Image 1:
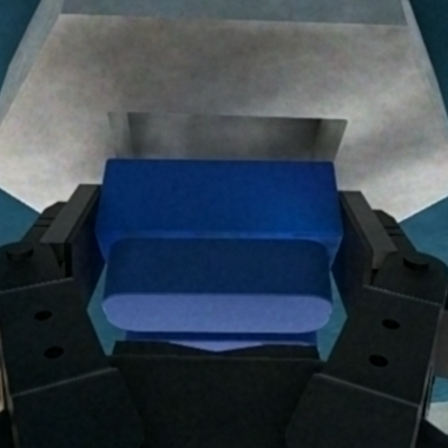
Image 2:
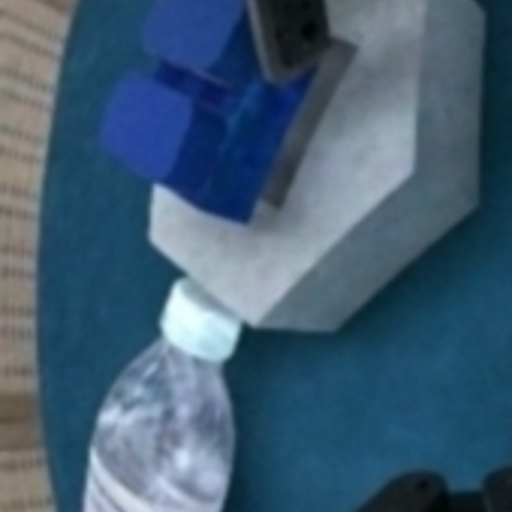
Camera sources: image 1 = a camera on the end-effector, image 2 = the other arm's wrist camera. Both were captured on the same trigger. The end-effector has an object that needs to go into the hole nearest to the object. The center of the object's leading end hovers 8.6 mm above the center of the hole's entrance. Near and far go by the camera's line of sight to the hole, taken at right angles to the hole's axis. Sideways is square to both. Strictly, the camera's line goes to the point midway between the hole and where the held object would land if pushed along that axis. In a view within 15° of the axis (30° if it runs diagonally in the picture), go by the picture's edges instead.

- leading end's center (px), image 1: [220, 215]
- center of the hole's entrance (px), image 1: [223, 180]
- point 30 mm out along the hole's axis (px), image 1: [223, 274]
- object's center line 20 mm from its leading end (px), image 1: [219, 277]
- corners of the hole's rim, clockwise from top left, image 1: [106, 111], [349, 118], [310, 231], [129, 226]
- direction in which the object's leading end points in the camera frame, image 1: [0.01, -0.78, 0.63]
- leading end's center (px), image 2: [239, 109]
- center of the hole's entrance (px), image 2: [264, 100]
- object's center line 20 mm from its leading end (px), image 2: [198, 88]
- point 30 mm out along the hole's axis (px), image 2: [205, 69]
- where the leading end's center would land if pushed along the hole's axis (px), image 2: [255, 117]
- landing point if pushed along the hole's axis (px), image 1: [220, 190]
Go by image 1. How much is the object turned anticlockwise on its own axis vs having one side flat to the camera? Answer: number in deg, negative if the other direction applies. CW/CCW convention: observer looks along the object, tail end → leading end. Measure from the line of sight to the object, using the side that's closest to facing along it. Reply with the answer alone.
1
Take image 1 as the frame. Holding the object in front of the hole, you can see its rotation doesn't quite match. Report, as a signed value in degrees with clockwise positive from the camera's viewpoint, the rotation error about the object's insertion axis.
-2 degrees
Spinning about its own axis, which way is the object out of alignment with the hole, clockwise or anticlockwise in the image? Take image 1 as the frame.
It's out anticlockwise.
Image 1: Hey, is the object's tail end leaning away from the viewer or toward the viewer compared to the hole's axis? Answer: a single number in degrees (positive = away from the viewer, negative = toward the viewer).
-1
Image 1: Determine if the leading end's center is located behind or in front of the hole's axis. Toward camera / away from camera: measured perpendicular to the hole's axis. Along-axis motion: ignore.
behind
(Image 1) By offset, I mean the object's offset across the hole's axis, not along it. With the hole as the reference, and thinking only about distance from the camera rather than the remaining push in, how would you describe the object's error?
Further from the camera than the target
